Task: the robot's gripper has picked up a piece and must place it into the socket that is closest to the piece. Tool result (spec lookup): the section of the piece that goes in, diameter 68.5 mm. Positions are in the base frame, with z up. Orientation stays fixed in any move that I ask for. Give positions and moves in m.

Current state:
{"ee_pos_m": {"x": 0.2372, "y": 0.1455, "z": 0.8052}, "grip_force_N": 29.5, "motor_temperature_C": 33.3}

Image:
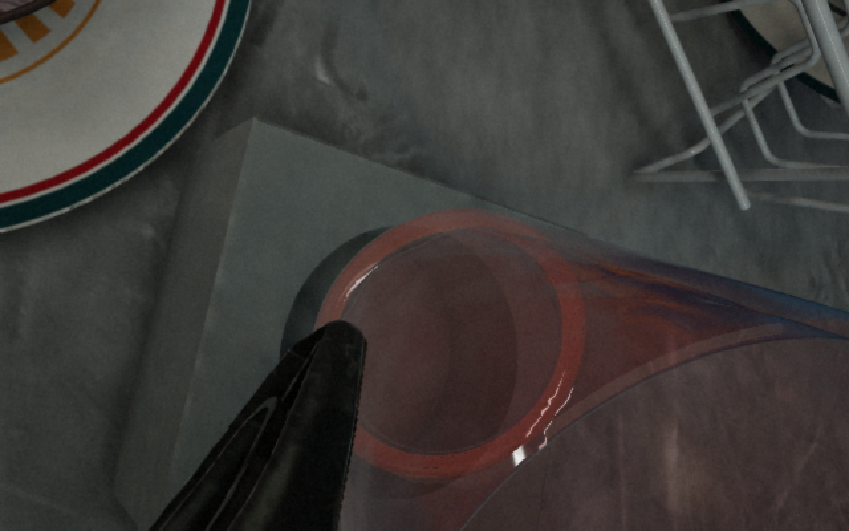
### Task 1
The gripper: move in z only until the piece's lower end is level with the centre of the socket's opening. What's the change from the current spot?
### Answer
{"x": 0.0000, "y": 0.0000, "z": -0.0336}
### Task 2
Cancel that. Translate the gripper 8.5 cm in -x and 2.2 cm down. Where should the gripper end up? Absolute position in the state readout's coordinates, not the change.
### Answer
{"x": 0.1522, "y": 0.1455, "z": 0.7832}
